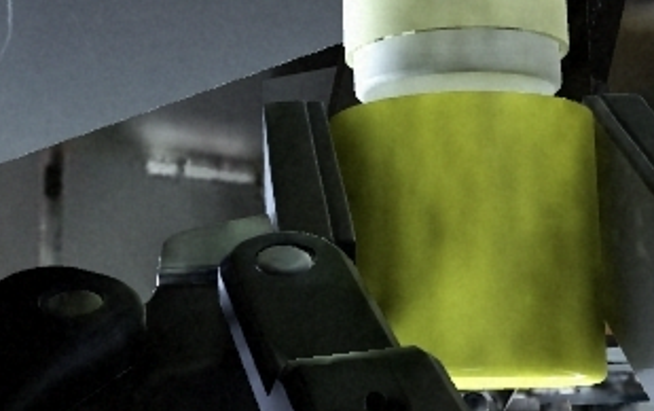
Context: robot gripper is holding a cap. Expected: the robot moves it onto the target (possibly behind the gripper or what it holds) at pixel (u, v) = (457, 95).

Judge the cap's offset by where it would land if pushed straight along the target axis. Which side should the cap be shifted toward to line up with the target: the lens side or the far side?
the far side

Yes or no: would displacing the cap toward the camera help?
No

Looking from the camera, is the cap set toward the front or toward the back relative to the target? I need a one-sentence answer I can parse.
It is set toward the front.
